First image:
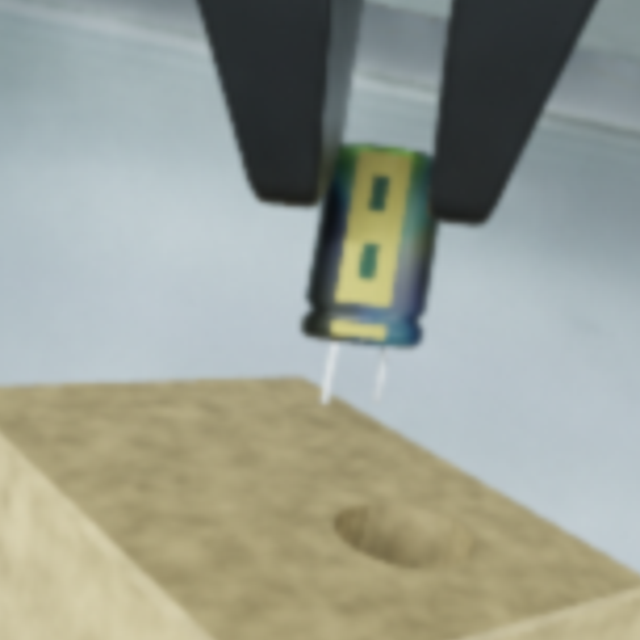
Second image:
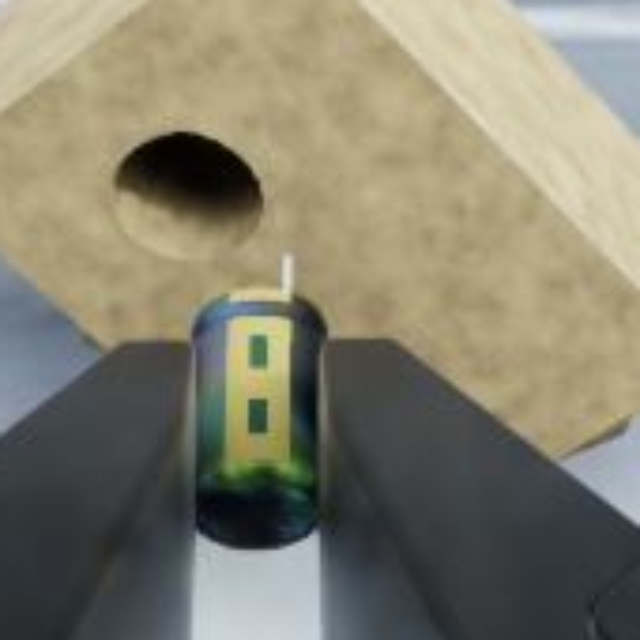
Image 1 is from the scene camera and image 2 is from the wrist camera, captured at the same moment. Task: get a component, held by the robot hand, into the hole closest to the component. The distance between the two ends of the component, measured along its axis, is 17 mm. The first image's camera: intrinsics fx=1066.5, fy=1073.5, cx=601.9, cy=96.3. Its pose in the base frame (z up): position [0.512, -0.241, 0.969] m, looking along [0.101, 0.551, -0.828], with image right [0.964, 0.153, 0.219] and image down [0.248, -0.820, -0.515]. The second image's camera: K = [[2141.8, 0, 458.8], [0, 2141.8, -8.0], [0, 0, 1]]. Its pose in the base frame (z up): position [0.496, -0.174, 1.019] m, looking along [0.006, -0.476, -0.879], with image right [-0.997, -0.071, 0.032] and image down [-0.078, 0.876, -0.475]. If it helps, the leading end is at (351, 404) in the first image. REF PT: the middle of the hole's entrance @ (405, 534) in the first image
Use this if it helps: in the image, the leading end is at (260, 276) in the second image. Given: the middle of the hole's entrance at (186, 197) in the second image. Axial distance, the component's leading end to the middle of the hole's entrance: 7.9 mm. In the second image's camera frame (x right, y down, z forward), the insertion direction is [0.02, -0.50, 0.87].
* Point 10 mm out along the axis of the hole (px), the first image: (439, 390)
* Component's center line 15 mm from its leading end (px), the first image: (384, 186)
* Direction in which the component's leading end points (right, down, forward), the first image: [-0.11, 0.97, -0.22]
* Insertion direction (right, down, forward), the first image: [-0.23, 0.97, -0.03]
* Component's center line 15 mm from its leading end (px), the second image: (257, 477)
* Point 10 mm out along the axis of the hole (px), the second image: (164, 292)
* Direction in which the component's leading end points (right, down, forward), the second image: [-0.06, -0.66, 0.75]
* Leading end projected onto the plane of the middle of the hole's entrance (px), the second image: (273, 201)
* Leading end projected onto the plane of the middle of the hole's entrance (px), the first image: (324, 519)
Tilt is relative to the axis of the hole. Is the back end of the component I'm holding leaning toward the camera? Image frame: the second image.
No.
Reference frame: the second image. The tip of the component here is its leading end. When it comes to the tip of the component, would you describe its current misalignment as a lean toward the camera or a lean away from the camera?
Toward
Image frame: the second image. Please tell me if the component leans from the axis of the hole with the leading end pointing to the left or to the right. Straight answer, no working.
Left
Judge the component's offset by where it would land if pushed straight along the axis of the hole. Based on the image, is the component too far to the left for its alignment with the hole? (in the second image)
No
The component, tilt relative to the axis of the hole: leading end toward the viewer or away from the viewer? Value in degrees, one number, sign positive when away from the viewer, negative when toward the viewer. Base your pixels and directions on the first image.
-12
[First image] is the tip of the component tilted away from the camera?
no
